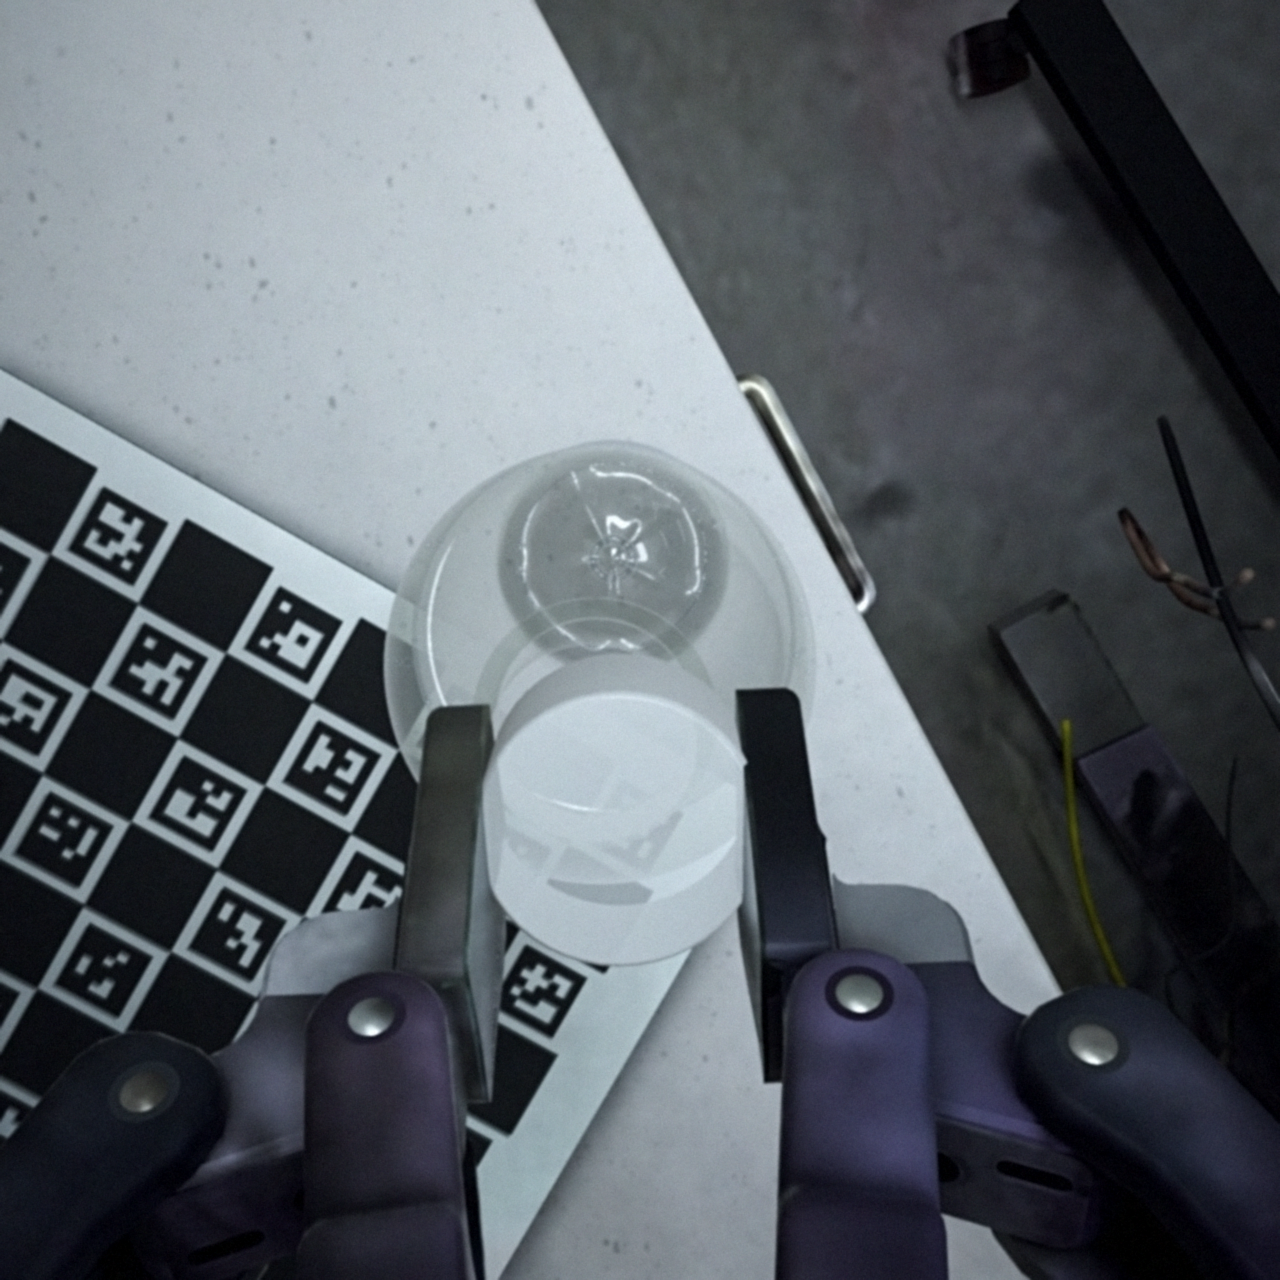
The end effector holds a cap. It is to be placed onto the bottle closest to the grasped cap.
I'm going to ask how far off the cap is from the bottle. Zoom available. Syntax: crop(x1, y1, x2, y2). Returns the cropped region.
crop(380, 440, 890, 950)
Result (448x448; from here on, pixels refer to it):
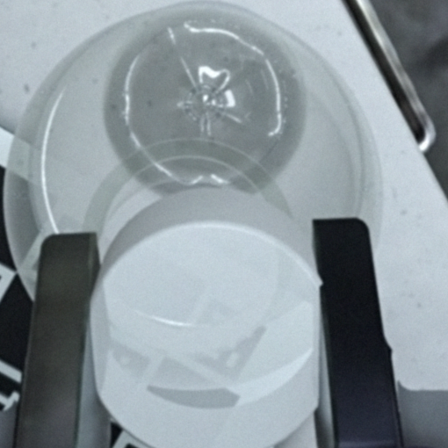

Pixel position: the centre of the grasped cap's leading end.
[211, 300]

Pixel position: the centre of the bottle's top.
[188, 247]

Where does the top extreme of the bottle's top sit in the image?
[188, 138]

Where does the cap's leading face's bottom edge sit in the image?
[211, 408]

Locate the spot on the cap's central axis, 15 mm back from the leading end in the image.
[210, 337]

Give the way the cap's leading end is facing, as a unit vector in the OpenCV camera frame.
[-0.01, -0.20, 0.98]

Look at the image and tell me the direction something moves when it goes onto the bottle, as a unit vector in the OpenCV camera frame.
[-0.01, -0.13, 0.99]

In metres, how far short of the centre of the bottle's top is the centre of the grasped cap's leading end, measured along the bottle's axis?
Hard to tell from nearly end-on: roughly 0.0150 to 0.0370 m. A side view would settle it.

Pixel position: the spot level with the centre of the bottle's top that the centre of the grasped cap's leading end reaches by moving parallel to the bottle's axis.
[212, 251]

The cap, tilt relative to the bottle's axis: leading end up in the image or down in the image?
up

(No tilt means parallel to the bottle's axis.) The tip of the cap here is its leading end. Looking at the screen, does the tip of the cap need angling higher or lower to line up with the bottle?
Lower

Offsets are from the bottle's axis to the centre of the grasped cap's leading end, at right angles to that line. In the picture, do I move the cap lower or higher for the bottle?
Move it higher in the picture.

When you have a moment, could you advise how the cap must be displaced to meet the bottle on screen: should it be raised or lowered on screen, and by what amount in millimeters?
Raised, 0.6 mm
